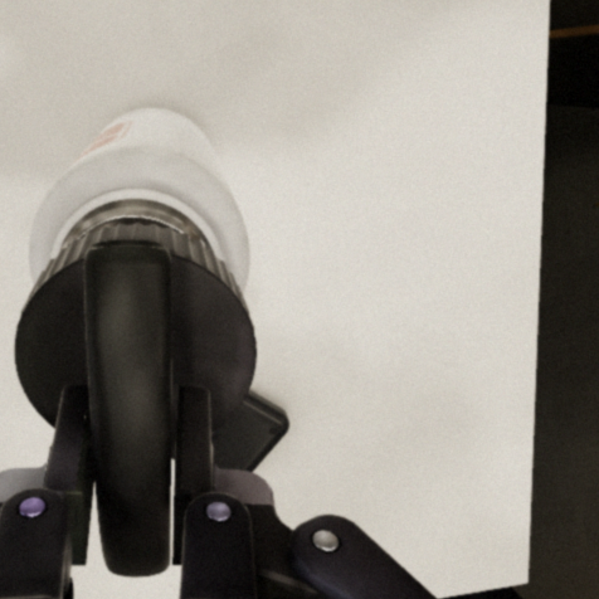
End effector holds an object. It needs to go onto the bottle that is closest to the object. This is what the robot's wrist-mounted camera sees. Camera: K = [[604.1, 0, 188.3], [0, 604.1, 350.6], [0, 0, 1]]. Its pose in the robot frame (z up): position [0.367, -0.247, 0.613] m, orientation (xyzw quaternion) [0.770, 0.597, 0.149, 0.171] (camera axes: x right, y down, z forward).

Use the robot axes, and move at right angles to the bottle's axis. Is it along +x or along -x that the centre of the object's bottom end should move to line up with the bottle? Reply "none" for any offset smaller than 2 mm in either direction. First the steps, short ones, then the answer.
Move right ≈ -2.8 mm, along [0.40, 0.92, 0.00]
Move to the far side ≈ -0.1 mm, along [0.92, -0.40, 0.00]
x: -2.8 × 0.4 + -0.1 × 0.92 = -1.2 mm
So: none

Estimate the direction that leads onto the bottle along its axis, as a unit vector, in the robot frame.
[0.00, 0.00, -1.00]

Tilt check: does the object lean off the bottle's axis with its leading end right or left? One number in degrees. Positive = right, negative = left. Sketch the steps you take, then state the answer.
Leading end at (138, 326)
50 mm back along its center line: (134, 423)
If it were straight, that would be at (128, 410)
The difference has a component of 7.8 px right
At about 4.14 px/mm, that's 7.8 / 4.14 = 1.9 mm
Its rear end leans asin(1.9 / 50) = 2° that way, so its leading end points left
So: -2

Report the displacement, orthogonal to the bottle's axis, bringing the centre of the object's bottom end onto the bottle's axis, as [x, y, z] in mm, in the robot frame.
[-1.2, -2.5, 0.0]

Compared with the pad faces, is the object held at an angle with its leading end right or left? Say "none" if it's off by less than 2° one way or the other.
none

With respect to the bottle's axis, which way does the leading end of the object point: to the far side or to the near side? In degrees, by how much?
Near side, 4°
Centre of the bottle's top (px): (134, 294)
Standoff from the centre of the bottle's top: 26.8 mm
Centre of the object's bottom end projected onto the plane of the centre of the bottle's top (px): (142, 295)
